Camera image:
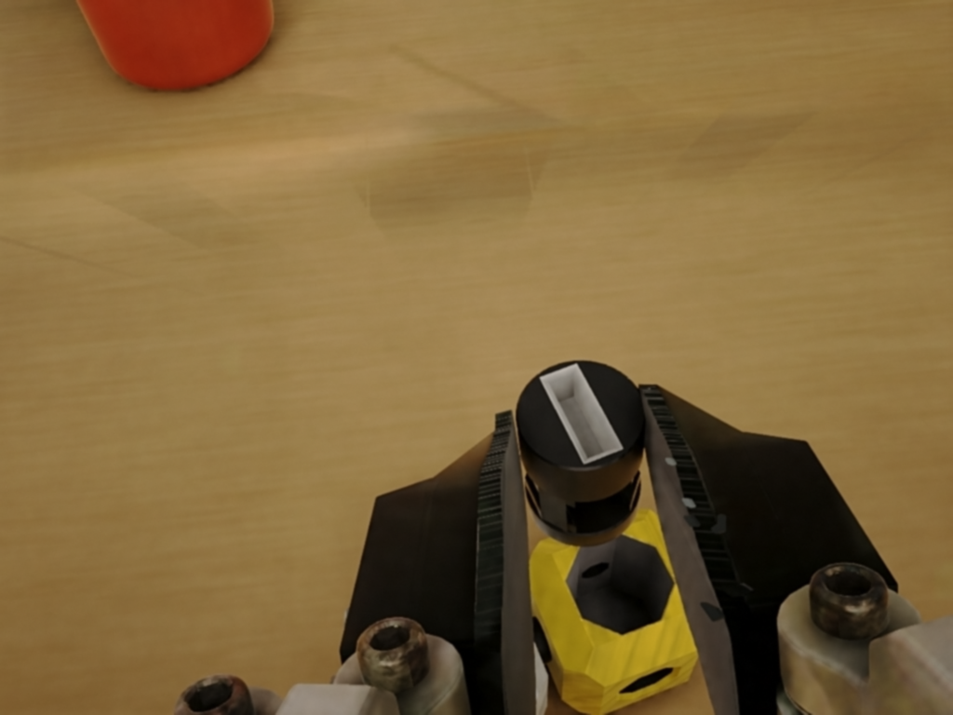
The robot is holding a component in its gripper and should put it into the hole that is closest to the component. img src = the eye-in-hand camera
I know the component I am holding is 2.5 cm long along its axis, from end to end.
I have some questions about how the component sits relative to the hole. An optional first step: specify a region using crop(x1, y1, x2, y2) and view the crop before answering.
crop(450, 390, 770, 710)
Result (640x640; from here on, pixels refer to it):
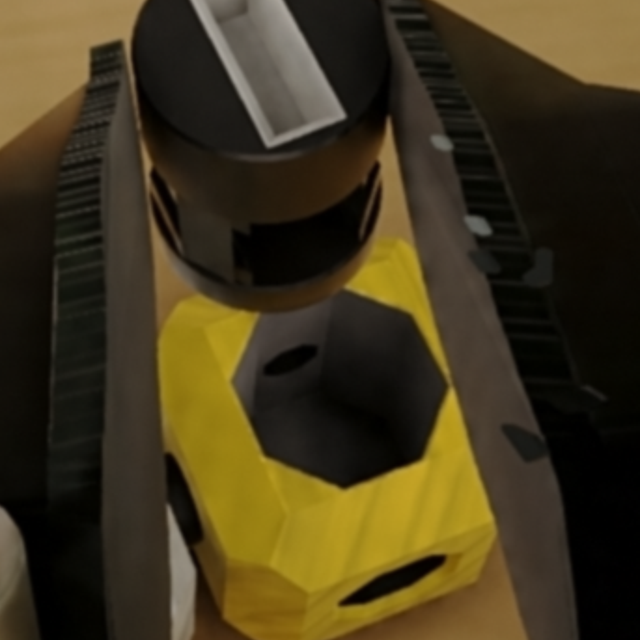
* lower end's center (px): x=265, y=220
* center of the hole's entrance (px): x=339, y=381
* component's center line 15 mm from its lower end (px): x=262, y=122
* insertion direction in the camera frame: [0.05, 0.58, 0.81]
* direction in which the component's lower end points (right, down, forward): [0.10, 0.57, 0.81]
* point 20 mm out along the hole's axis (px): x=357, y=284
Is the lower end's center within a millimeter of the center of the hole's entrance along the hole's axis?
no
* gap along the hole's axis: 30.4 mm
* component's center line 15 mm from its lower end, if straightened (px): x=274, y=121
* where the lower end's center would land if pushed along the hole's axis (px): x=252, y=377
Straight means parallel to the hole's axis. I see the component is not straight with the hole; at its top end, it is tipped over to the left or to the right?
It is tipped to the left.
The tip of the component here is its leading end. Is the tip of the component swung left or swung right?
It's swung right.
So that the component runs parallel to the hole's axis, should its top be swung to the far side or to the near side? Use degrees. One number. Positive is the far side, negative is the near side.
1
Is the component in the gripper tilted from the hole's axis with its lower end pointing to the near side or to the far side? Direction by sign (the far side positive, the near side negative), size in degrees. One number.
1
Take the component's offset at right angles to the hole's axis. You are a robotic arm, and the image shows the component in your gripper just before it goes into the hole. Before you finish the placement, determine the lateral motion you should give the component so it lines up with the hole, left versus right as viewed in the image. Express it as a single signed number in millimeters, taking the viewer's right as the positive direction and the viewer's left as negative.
+7.6 mm
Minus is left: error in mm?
-7.6 mm
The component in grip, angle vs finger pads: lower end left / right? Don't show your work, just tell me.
left
